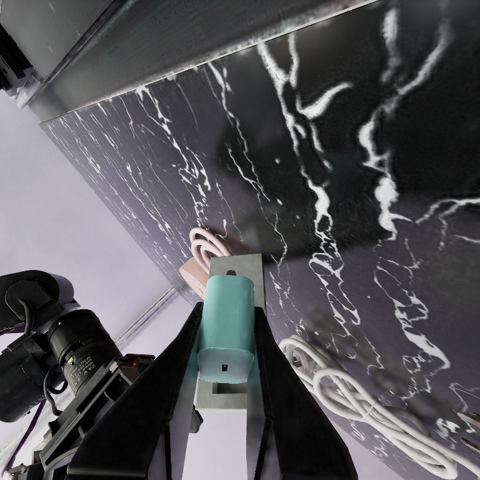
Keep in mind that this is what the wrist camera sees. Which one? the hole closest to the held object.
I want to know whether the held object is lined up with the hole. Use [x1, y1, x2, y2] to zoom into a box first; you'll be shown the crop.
[160, 290, 290, 420]
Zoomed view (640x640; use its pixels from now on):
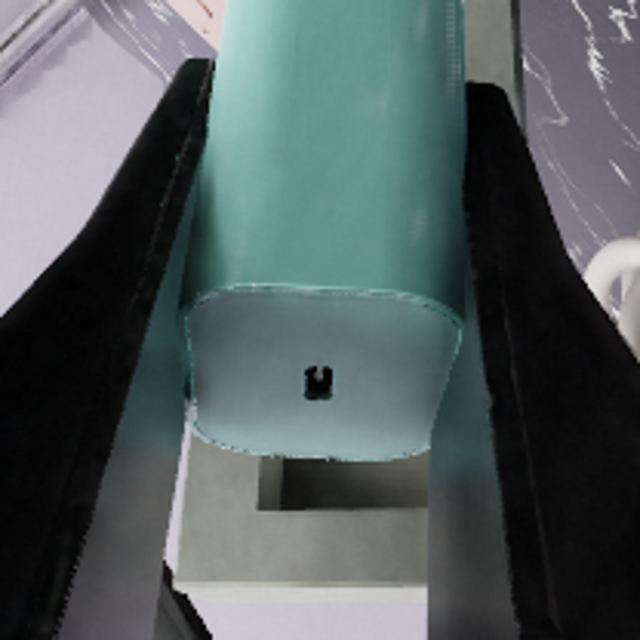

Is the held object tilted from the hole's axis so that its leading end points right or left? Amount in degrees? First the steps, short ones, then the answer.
Leading end at [325, 275]
30 mm back along its center line: [335, 149]
If it were straight, that would be at [269, 190]
The difference has a component of 62.2 px right
At about 9.17 px/mm, that's 62.2 / 9.17 = 6.8 mm
Its tail end leans asin(6.8 / 30) = 13° that way, so its leading end points left
=> Left, 13 degrees

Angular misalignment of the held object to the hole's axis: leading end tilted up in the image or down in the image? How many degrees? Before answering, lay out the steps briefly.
Leading end at [325, 275]
30 mm back along its center line: [335, 149]
If it were straight, that would be at [269, 190]
The difference has a component of 40.9 px up in the image
At about 9.26 px/mm, that's 40.9 / 9.26 = 4.4 mm
Its tail end leans asin(4.4 / 30) = 8° that way, so its leading end points down in the image
=> Down, 8 degrees
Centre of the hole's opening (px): [364, 336]
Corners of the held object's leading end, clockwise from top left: [263, 121], [406, 130], [399, 463], [224, 454]
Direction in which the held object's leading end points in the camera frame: [-0.08, 0.74, 0.67]
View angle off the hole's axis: 17 degrees
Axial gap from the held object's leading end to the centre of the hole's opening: 28.9 mm
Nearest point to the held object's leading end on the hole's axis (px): [324, 275]
